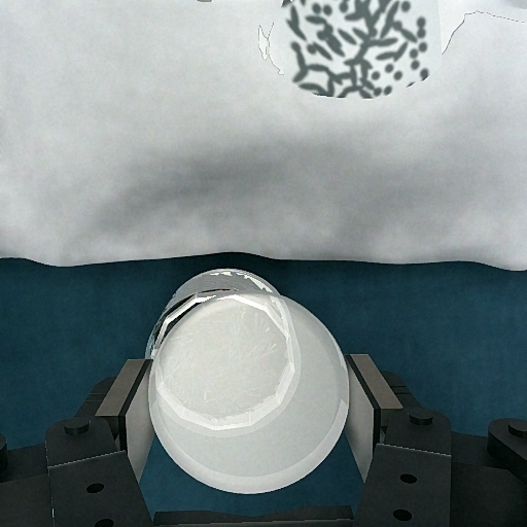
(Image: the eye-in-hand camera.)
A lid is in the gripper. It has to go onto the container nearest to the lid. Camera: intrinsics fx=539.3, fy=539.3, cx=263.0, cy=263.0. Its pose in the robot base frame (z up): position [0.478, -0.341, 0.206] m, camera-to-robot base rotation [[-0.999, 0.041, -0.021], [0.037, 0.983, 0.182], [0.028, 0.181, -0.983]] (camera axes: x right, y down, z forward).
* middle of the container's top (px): (223,363)
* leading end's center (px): (249,383)
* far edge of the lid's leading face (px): (243,476)
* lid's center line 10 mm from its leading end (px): (249,392)
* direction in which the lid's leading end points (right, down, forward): [-0.03, -0.01, 1.00]
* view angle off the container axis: 21°
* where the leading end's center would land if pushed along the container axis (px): (249,355)
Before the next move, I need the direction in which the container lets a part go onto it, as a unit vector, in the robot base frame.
[0.00, 0.00, -1.00]
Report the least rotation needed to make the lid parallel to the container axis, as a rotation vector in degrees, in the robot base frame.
[-10, 1, 0]
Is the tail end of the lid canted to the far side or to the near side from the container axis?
near side
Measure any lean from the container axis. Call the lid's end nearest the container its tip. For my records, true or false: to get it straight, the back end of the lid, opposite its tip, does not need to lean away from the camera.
False
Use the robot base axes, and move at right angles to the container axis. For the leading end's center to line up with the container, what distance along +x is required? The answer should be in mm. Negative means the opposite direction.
8.6
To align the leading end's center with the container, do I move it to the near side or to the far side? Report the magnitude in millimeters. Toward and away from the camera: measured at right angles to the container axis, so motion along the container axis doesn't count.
3.5 mm to the far side
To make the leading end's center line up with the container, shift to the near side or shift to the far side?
far side
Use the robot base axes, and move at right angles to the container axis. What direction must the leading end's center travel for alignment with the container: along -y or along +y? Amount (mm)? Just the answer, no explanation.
2.6 mm +y
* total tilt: 10°
